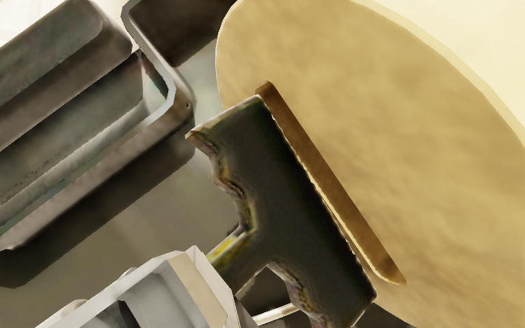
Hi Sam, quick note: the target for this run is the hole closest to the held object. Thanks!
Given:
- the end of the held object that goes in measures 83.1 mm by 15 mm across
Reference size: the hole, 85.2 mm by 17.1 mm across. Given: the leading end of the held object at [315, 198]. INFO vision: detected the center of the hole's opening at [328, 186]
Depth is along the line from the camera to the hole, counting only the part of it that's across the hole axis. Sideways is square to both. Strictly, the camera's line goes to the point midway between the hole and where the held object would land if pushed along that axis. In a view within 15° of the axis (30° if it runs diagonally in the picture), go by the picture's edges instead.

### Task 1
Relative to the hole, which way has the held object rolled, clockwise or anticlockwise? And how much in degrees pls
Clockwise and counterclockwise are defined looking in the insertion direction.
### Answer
6° clockwise

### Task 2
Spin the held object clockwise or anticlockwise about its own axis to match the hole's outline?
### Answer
anticlockwise

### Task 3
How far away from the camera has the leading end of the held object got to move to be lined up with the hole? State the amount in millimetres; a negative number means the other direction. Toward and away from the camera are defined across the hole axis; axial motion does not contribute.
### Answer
-2.7

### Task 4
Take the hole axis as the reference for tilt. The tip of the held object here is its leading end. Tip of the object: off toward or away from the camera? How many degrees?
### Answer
Away, 5°

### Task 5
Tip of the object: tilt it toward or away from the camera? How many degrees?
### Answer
Toward, 5°

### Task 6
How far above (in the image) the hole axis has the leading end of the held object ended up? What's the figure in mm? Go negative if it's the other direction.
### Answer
-0.2
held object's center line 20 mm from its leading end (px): [274, 233]
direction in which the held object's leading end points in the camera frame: [0.74, -0.53, 0.43]
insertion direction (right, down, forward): [0.76, -0.55, 0.34]
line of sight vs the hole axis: 63°
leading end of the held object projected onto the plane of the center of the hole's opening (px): [326, 189]
